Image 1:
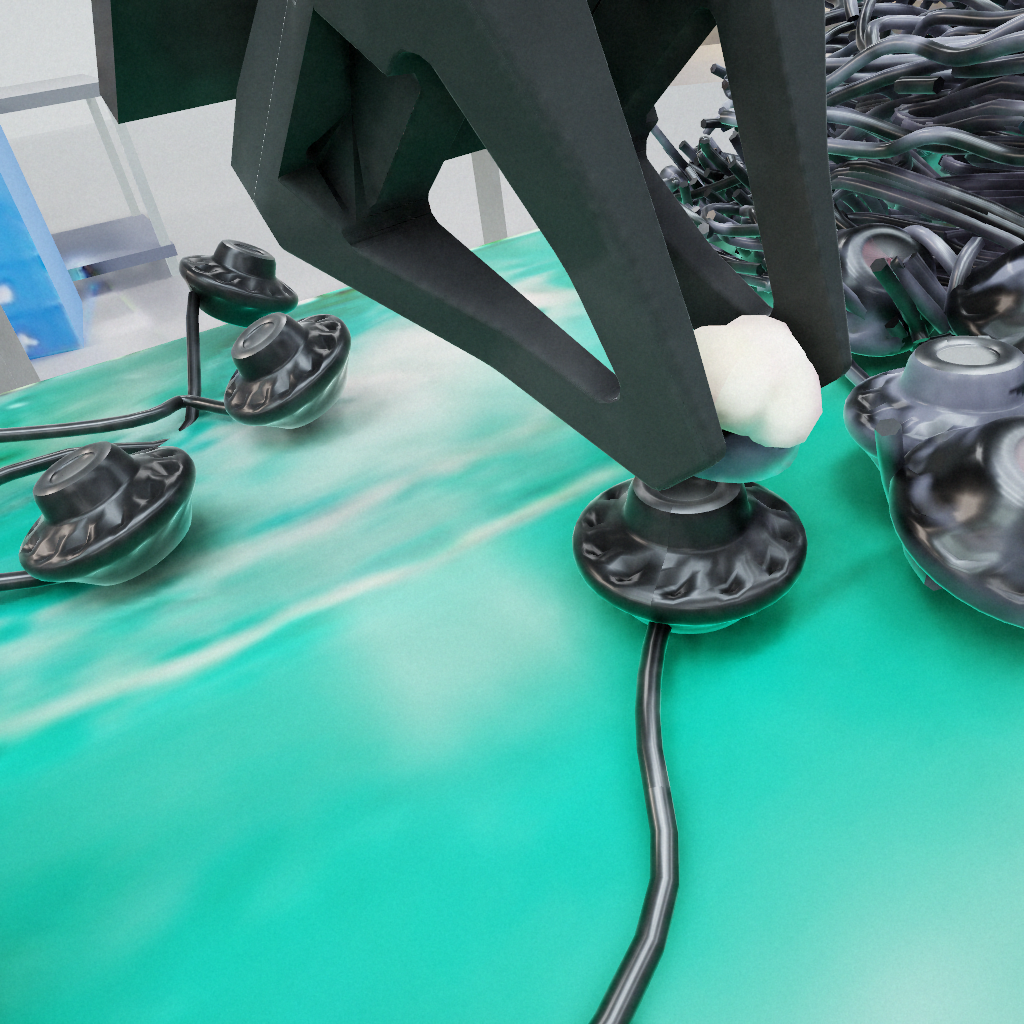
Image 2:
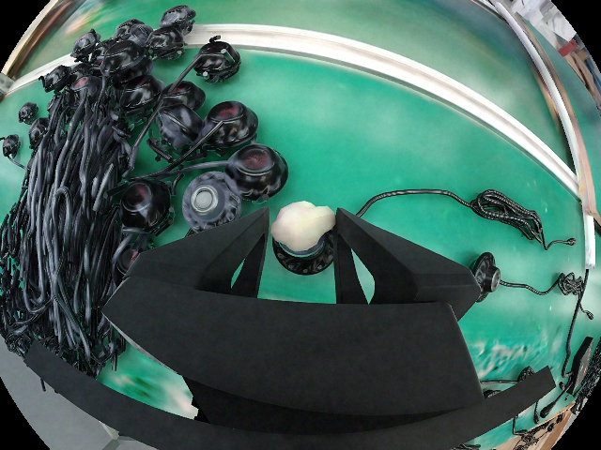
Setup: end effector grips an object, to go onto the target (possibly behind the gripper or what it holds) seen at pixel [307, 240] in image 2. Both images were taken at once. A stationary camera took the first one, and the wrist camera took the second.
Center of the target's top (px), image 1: x=686, y=479
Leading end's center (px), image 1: x=719, y=433
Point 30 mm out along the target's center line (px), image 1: x=687, y=309
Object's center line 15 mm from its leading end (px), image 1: x=738, y=352
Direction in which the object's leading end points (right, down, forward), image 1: [-0.01, 0.74, 0.68]
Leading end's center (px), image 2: x=300, y=233
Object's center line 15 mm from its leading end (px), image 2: x=301, y=224
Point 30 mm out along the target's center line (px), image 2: x=312, y=238
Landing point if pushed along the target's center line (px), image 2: x=300, y=234
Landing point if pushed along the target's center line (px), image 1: x=718, y=475
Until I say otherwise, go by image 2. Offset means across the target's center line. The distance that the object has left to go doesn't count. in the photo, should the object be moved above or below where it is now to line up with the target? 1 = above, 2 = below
2
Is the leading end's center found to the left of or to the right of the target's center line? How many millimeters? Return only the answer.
Left, 4 mm
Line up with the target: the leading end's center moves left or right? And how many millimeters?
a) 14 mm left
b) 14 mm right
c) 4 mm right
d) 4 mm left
c
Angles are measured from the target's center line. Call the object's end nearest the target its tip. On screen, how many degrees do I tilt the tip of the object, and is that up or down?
11°, up
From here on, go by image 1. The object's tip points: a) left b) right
a
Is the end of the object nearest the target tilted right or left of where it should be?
left
